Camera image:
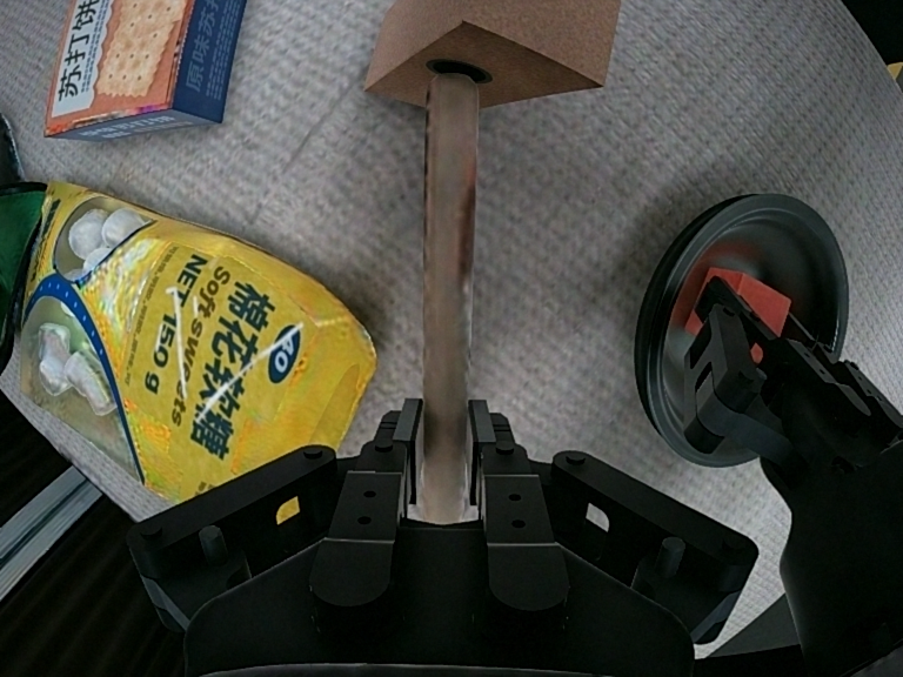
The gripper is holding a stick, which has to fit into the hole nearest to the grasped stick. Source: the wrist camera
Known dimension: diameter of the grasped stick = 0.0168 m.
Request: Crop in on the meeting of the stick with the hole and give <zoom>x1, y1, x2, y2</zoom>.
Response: <zoom>300, 20, 550, 270</zoom>
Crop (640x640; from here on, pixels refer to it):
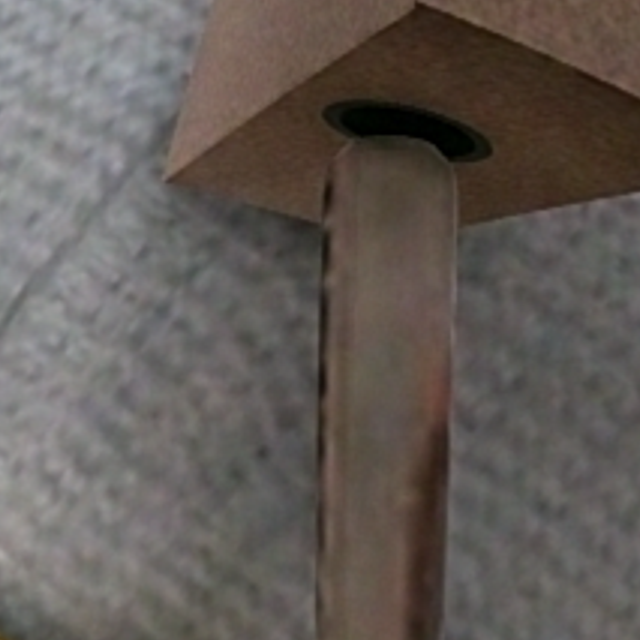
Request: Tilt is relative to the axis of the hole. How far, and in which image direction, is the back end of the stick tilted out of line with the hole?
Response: 12° to the right
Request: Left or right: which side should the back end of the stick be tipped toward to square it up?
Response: Left
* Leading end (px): [391, 148]
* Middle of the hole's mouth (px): [407, 132]
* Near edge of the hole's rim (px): [413, 112]
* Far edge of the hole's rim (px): [402, 150]
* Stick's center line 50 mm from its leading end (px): [381, 534]
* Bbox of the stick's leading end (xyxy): [336, 132, 445, 164]
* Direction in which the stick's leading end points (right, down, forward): [0.02, -0.96, -0.27]
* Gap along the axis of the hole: 2 mm
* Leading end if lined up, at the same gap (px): [402, 149]
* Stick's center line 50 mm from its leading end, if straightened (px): [299, 524]
